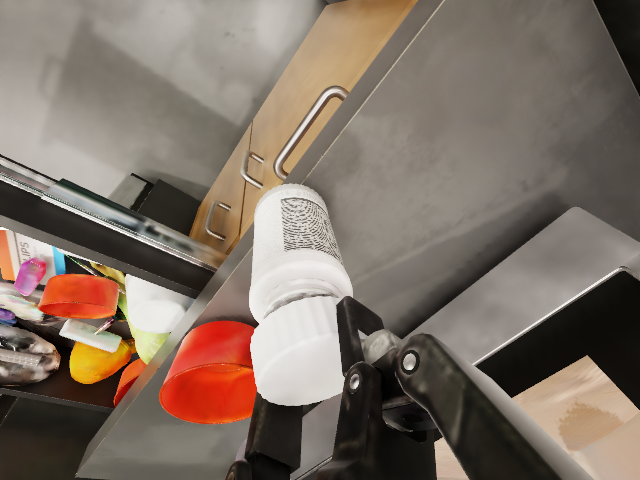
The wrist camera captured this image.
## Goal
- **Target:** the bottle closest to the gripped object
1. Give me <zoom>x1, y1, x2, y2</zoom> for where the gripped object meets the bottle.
<zoom>200, 260, 380, 440</zoom>
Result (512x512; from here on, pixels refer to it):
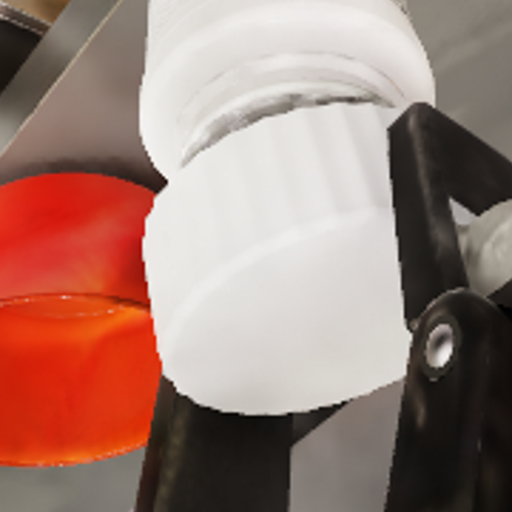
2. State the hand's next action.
Swing the gripped object's rear end 7.0° left and 3.0° to the near side, pivoting on its leading end. Shift the gripped object 0.6 mm left. Then guide it straight on.
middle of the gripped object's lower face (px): (305, 214)
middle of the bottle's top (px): (298, 183)
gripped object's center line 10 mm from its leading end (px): (321, 269)
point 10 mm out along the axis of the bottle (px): (305, 234)
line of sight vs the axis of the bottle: 50.8°
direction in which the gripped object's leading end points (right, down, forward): [-0.27, -0.59, 0.76]
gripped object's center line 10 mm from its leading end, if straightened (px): (313, 268)
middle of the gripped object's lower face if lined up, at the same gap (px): (302, 213)
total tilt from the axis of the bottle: 7.6°
